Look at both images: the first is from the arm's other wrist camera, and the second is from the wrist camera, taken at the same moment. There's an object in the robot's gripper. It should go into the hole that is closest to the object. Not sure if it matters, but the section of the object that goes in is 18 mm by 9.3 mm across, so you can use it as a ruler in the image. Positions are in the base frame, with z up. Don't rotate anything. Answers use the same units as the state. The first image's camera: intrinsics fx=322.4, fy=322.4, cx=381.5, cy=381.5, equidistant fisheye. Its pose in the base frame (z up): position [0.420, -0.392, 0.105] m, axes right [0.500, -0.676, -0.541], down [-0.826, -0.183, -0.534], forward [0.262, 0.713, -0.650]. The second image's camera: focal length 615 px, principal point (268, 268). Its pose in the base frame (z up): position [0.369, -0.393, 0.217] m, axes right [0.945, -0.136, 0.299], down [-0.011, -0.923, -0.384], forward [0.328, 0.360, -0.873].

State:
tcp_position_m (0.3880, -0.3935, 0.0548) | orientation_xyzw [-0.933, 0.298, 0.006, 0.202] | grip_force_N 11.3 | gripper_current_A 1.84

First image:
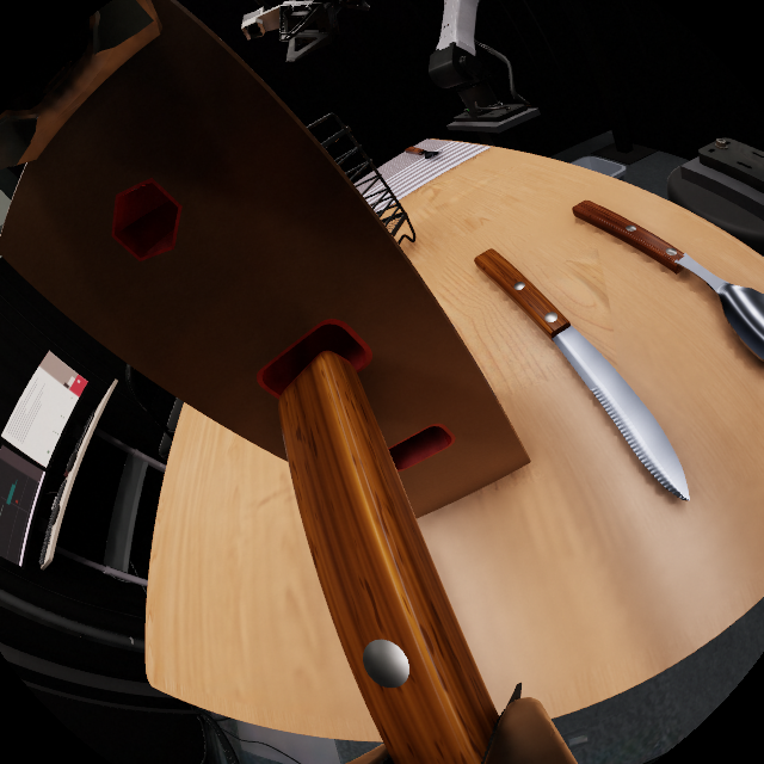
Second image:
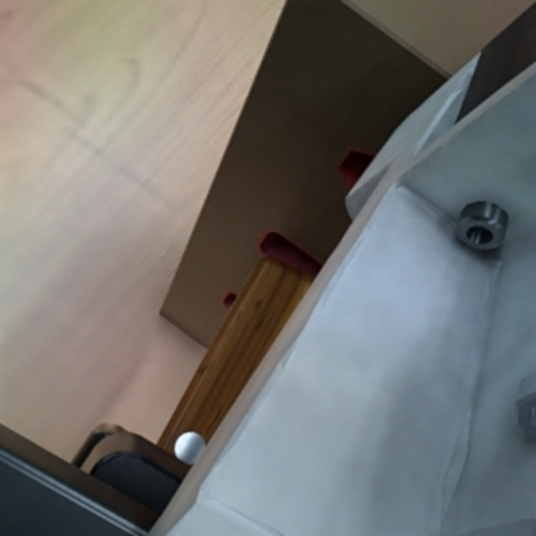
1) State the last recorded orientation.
[-0.933, 0.298, 0.006, 0.202]

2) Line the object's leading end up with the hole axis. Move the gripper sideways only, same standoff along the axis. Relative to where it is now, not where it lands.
(0.0002, -0.0002, -0.0003)

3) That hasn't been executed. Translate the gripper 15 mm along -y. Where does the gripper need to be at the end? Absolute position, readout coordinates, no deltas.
(0.3880, -0.4085, 0.0548)
